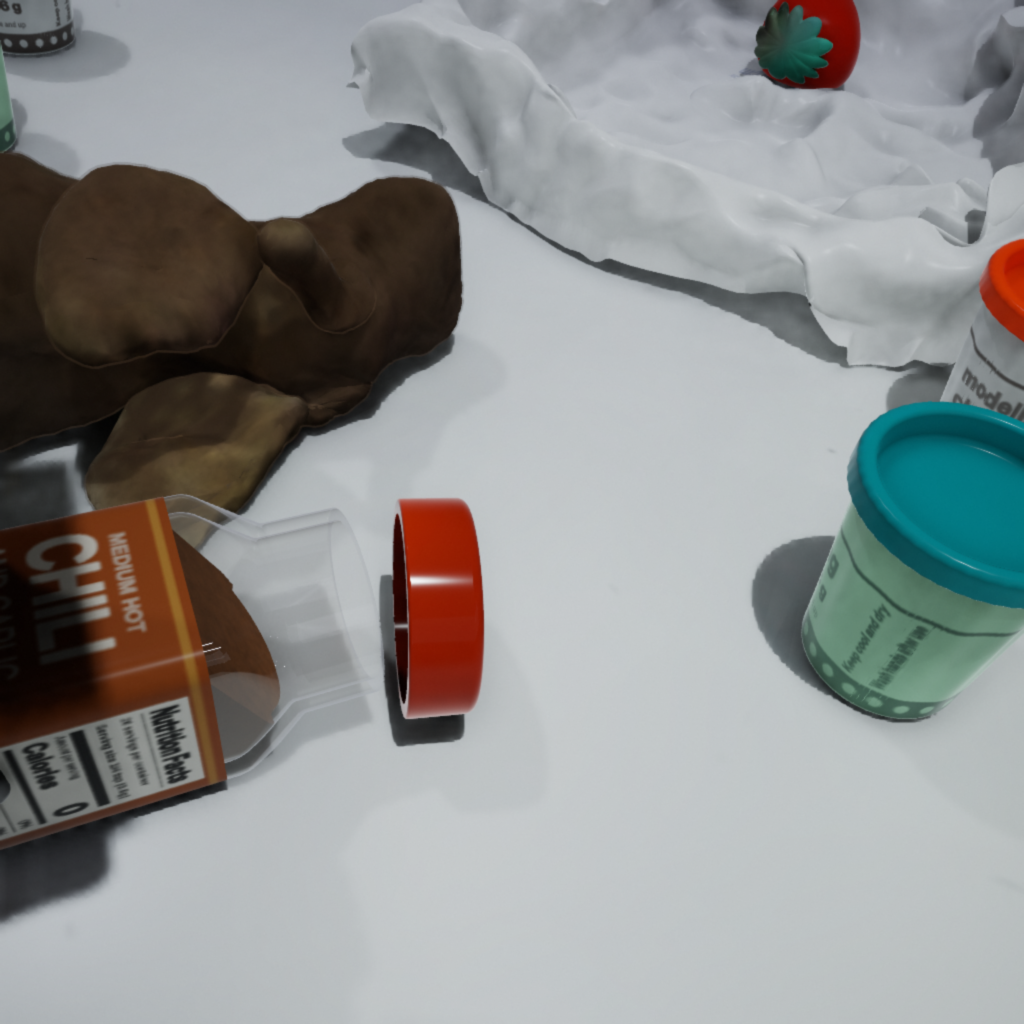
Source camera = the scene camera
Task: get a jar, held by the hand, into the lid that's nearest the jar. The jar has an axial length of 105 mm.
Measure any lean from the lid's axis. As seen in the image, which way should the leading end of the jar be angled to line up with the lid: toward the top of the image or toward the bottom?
bottom

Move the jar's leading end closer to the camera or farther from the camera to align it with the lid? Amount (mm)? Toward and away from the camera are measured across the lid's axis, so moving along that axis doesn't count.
Hard to tell from this view: probably between 9.0 mm closer and 5.0 mm farther. A closer look or another angle would help.

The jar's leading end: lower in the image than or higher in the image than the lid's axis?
Higher

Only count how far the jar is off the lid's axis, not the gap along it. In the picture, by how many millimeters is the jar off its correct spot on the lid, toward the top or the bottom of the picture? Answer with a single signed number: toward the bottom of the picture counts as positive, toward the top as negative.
-2.2 mm

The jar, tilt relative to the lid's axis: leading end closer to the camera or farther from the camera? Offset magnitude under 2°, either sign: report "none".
Farther
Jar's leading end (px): (355, 598)
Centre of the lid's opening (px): (400, 607)
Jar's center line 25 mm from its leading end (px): (228, 631)
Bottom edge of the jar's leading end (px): (377, 691)
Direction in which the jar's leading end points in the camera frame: [0.91, -0.22, 0.35]
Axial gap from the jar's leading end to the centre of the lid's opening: 8.9 mm
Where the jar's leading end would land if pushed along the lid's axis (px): (400, 596)
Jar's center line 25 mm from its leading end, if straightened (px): (225, 605)
